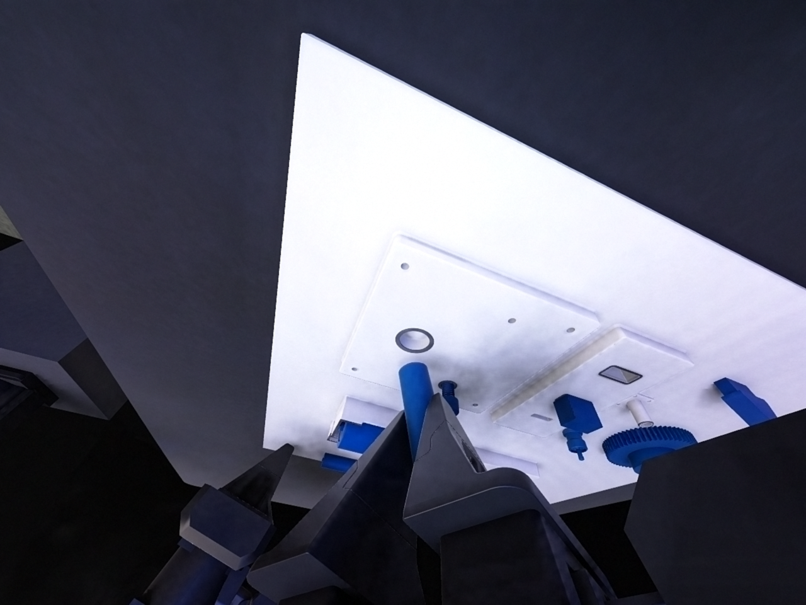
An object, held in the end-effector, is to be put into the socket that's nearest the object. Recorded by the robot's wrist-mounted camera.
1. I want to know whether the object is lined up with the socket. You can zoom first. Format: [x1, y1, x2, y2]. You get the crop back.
[340, 310, 480, 450]
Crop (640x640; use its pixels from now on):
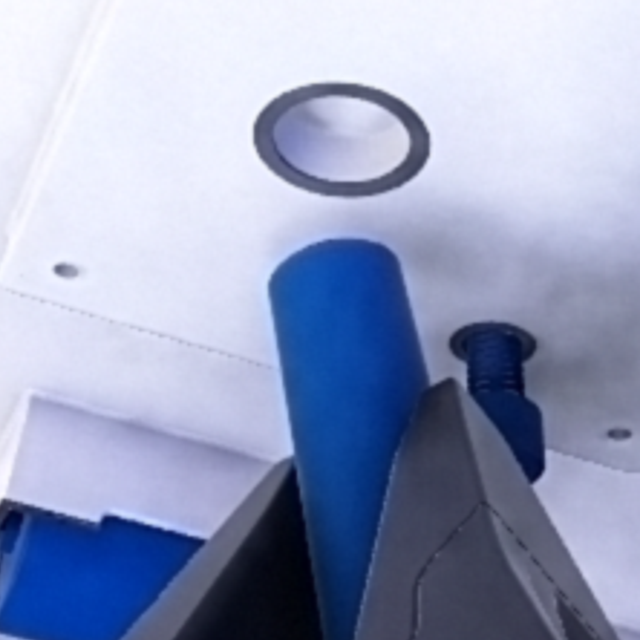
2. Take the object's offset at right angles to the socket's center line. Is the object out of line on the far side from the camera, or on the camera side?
On the far side from the camera, 7.2 mm.
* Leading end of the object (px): (333, 276)
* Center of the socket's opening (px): (341, 142)
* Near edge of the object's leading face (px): (337, 235)
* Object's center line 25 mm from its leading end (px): (375, 477)
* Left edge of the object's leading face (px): (266, 284)
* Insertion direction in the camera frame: [0.10, -0.67, 0.74]
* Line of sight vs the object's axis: 57 degrees
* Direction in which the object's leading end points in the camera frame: [-0.15, -0.66, 0.74]
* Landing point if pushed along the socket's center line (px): (341, 179)
